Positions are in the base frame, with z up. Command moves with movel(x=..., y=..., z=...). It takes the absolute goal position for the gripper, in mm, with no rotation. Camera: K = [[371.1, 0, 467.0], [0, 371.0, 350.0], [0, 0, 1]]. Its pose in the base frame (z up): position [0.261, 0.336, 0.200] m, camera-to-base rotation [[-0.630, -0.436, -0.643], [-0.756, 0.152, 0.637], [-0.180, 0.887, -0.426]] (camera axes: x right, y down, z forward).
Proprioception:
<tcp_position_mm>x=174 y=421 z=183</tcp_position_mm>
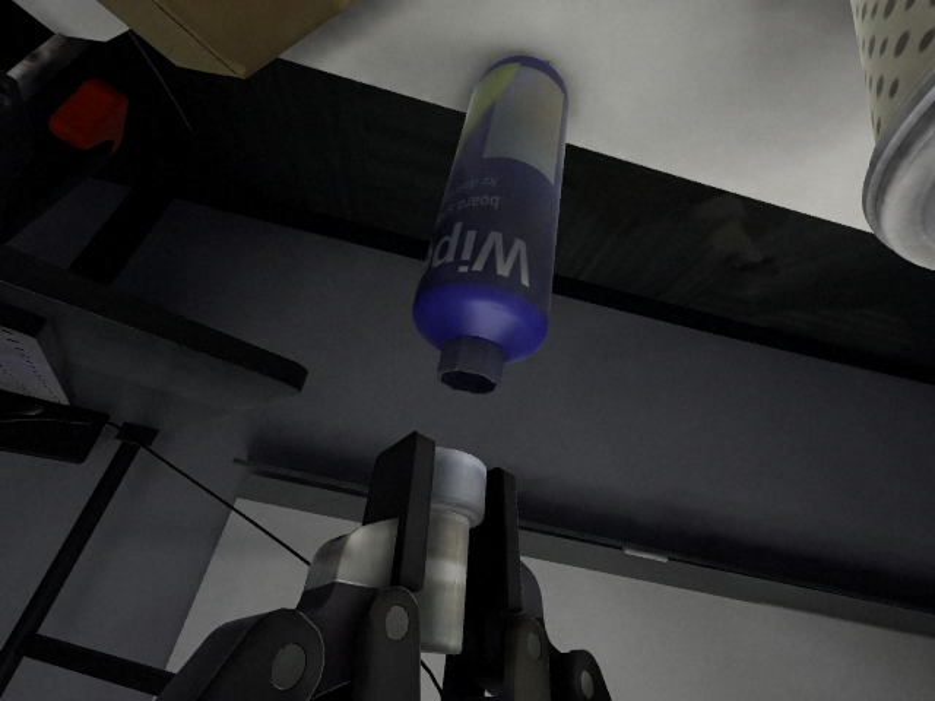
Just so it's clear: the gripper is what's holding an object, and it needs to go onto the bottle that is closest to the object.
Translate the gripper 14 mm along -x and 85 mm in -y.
movel(x=160, y=336, z=183)
